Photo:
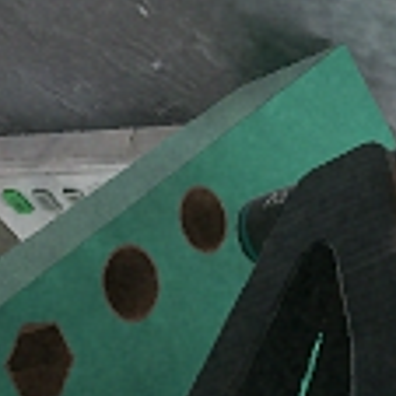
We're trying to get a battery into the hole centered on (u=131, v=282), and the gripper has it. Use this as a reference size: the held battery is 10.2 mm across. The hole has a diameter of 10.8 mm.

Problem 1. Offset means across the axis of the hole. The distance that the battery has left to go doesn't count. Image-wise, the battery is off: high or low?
High
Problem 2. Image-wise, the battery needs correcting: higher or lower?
Lower
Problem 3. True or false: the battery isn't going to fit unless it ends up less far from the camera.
True
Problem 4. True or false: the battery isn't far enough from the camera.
False
